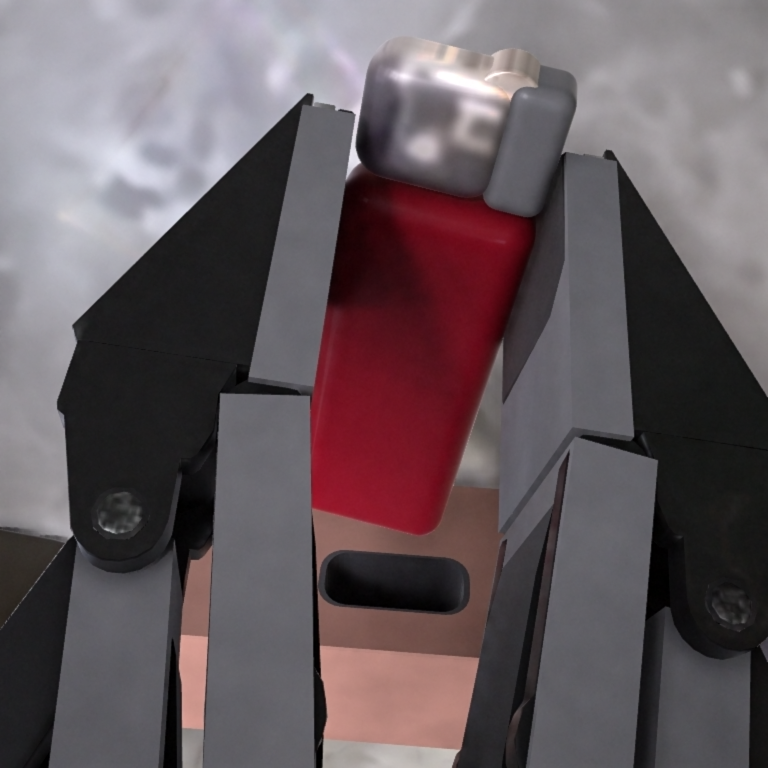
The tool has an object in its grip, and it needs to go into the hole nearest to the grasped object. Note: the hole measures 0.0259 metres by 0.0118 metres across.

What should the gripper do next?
Tilt the object's tail end 8° left, pivoting on its leading end. Roll it 7° counterclockwise, as seen from its tail end. Move the object 5.8 mm right and 1.4 mm farther from the camera. Then guide it straight in.
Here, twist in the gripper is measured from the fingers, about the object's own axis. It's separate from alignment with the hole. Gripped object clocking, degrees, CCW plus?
-8°
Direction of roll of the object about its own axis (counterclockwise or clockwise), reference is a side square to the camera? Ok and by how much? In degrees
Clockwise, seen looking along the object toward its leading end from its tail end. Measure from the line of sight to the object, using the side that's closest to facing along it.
Clockwise, 1°
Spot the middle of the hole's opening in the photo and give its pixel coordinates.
[394, 581]
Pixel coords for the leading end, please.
[366, 507]
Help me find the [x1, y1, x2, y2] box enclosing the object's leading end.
[299, 475, 433, 540]
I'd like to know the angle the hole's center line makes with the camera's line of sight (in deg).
36°
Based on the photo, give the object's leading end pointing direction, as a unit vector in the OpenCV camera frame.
[-0.17, 0.73, 0.66]
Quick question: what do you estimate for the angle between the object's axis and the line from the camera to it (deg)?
41°
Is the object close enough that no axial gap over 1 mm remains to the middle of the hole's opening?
No
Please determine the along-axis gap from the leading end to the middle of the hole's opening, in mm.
22.5 mm
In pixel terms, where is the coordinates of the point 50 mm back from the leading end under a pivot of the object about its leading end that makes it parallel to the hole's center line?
[377, 260]
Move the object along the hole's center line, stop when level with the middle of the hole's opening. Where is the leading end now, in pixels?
[363, 585]
